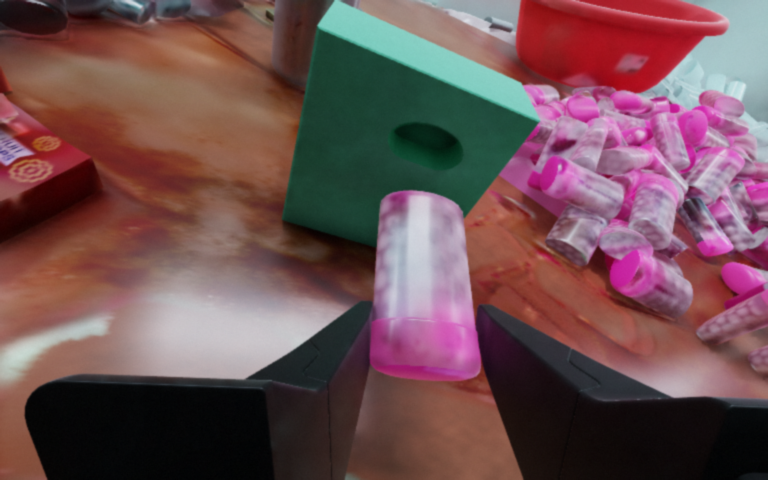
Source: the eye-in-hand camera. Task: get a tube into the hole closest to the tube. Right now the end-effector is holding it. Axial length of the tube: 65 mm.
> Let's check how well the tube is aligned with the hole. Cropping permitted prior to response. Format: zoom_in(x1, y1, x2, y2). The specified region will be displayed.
zoom_in(170, 40, 550, 420)
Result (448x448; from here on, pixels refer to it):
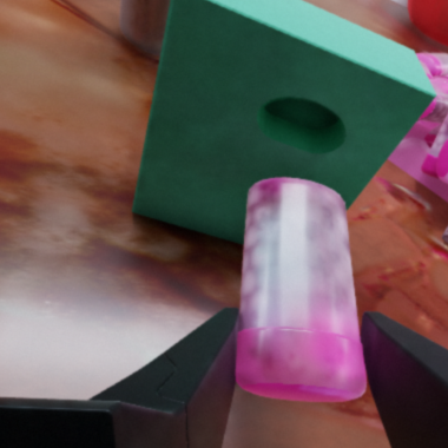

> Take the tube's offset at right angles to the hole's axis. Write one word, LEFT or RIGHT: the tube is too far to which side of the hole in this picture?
LEFT

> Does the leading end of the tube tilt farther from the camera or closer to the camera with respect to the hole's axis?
closer

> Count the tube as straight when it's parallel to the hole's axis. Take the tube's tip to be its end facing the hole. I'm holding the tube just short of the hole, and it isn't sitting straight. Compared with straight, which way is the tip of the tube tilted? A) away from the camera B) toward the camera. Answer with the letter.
B

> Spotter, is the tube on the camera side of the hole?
No

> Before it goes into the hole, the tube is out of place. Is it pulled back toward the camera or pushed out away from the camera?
Pushed out

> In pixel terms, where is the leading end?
[298, 196]

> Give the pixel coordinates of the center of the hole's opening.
[303, 125]

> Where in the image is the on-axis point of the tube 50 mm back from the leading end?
[302, 340]

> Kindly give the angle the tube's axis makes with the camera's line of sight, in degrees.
53°

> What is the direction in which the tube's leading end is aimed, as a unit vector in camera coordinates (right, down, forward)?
[0.04, -0.86, 0.51]

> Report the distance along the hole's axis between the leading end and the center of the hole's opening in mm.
32.7 mm

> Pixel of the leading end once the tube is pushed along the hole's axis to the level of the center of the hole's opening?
[298, 142]
